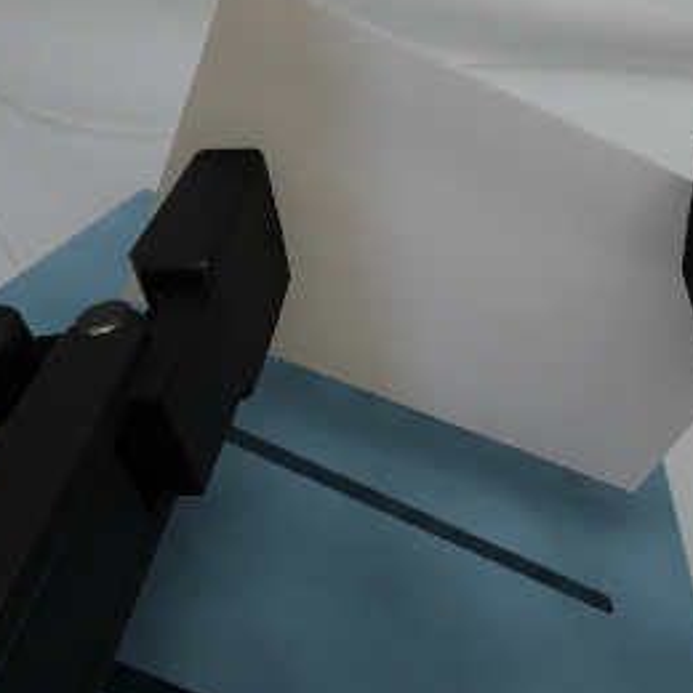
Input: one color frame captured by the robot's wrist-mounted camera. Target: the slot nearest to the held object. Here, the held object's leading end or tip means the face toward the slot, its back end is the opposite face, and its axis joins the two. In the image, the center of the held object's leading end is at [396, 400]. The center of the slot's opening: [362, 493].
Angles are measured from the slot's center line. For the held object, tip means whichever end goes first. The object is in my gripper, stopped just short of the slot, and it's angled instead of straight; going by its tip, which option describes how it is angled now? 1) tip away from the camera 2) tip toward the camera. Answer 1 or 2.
1

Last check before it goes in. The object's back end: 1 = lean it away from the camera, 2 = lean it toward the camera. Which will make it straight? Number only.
1

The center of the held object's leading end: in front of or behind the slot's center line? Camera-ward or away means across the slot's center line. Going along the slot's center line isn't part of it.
Behind

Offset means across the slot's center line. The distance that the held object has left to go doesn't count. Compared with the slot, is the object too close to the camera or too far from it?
Too far

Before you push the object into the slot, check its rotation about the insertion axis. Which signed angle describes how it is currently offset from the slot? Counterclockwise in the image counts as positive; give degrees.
+5°
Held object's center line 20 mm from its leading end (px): [460, 289]
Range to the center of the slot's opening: 10.2 cm
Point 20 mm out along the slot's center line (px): [428, 382]
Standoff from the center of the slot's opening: 10.6 mm
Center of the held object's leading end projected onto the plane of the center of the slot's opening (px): [364, 455]
